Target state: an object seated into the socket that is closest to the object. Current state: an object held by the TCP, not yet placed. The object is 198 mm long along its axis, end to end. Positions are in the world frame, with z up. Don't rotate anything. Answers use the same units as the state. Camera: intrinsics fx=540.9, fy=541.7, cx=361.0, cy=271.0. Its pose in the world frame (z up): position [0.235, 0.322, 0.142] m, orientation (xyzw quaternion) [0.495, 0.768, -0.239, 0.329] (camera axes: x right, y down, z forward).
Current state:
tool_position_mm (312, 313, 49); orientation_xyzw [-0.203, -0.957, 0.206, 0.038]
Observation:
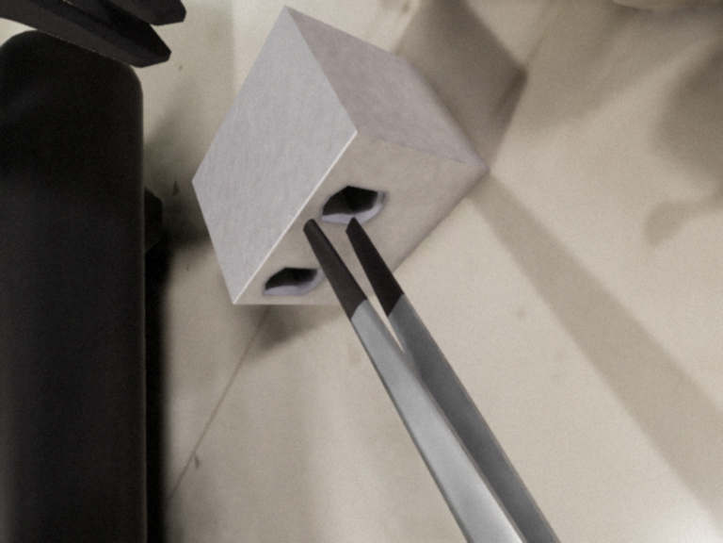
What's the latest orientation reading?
[-0.203, -0.957, 0.206, 0.038]
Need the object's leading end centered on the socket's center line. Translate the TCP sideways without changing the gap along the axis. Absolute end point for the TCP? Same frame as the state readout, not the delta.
(308, 315, 42)
